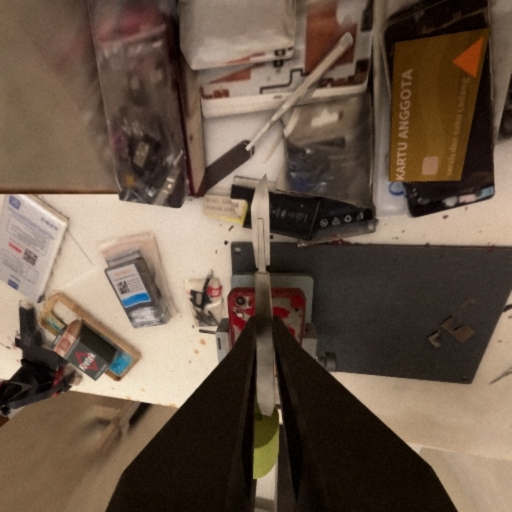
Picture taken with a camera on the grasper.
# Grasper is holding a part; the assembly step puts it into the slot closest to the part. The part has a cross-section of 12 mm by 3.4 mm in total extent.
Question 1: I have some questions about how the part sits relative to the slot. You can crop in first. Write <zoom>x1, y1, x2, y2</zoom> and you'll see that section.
<zoom>210, 380, 310, 480</zoom>
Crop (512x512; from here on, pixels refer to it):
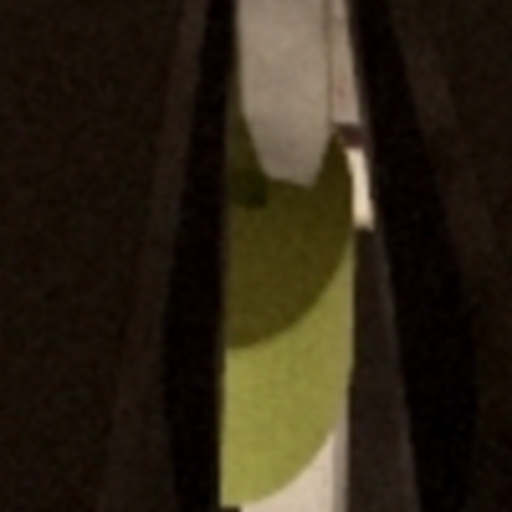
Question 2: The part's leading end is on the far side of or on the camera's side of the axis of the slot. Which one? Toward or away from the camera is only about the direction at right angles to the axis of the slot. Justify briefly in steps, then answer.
Leading end at [290, 171], slot at [220, 184]
Gap along the axis ≈ 8.0 mm
Pushed straight in, it lands at [290, 214]
Its miss has a component of 31.1 px towards the camera
Scale that way ≈ 8.41 px/mm
Offset = 31.1 / 8.41 = 3.7 mm
Final answer: camera's side
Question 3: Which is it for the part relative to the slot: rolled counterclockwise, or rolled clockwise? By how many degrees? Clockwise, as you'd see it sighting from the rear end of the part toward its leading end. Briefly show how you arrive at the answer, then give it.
Across its leading end, its midline runs from [263, 164] to [318, 178]
Matched to the slot, that would run from [262, 169] to [318, 174]
So it's rolled about 9° clockwise
Final answer: 9° clockwise
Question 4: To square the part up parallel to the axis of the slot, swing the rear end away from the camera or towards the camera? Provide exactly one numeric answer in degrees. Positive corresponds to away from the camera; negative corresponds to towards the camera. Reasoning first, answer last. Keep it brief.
If it were straight, the part would be seen about 33° from end-on
It's seen about 34° from end-on
Its rear end leans 34 - 33 = 1° away from the camera, so its leading end points towards the camera
Final answer: -1
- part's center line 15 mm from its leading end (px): [287, 84]
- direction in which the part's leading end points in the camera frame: [0.04, 0.96, 0.29]
